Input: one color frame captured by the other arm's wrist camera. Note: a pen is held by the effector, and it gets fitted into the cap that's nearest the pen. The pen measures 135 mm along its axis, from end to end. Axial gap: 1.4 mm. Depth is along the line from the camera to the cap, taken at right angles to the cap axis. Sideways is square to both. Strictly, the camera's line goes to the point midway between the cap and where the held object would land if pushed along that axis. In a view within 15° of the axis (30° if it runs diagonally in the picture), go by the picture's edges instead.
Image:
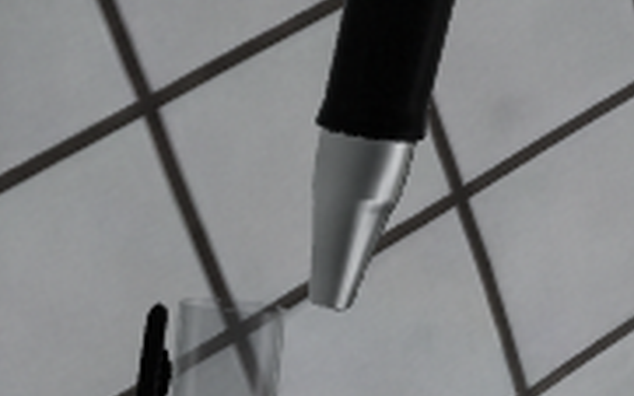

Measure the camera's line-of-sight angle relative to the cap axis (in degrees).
84°
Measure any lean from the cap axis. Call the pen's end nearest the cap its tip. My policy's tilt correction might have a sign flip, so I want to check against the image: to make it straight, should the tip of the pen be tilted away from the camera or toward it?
The tip should be tilted toward the camera.
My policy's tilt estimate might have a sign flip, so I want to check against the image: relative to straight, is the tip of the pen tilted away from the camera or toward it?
The tip is tilted away from the camera.
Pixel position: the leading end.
x=329, y=305
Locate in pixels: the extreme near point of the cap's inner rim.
x=229, y=310
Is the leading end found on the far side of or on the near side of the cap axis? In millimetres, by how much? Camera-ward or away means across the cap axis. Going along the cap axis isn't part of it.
Hard to tell from this view: probably between 11 mm to the near side and 1 mm to the far side. I'd look again from closer, or from another side.
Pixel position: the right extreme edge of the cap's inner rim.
x=282, y=309
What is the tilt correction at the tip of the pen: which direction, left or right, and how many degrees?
Right, 6°
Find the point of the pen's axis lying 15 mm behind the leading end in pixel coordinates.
x=367, y=136
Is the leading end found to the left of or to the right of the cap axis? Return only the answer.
Right
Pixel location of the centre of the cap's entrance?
x=231, y=304
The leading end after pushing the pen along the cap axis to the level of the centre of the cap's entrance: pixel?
x=327, y=321
